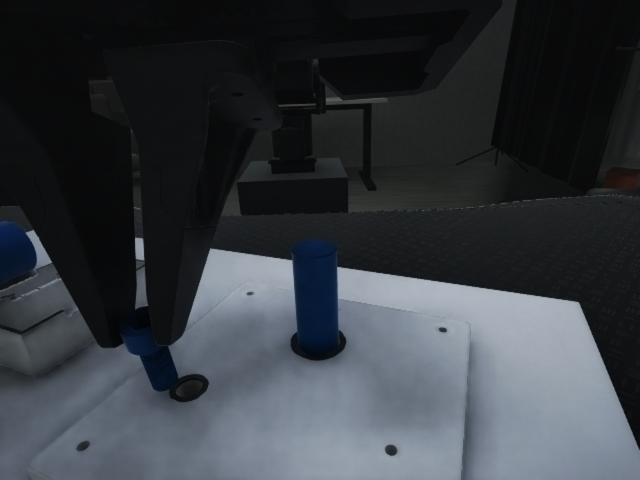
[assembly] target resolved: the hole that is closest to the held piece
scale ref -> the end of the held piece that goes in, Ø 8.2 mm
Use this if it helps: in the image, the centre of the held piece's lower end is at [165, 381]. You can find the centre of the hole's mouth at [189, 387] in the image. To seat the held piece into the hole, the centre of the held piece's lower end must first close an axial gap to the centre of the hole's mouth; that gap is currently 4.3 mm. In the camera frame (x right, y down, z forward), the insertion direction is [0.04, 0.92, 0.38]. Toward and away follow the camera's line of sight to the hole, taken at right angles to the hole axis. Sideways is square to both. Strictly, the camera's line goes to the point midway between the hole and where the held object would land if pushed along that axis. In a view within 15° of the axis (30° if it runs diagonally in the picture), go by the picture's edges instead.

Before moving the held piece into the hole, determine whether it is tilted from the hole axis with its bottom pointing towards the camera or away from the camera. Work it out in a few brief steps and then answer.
If it were straight, the held piece would be seen about 52° from end-on
It's seen about 42° from end-on
Its top leans 52 - 42 = 10° towards the camera, so its bottom points away from the camera
Answer: away
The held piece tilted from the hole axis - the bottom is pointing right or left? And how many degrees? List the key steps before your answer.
Bottom at [165, 381]
20 mm back along its center line: [149, 339]
If it were straight, that would be at [153, 331]
The difference has a component of 5.3 px left
At about 3.64 px/mm, that's 5.3 / 3.64 = 1.5 mm
Its top leans asin(1.5 / 20) = 4° that way, so its bottom points right
Answer: right, 4°
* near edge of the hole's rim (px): [191, 396]
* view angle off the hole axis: 50°
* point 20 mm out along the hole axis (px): [178, 338]
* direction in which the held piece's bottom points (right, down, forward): [0.02, 0.84, 0.54]
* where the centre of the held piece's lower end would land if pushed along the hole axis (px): [168, 391]
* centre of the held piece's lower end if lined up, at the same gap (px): [187, 377]
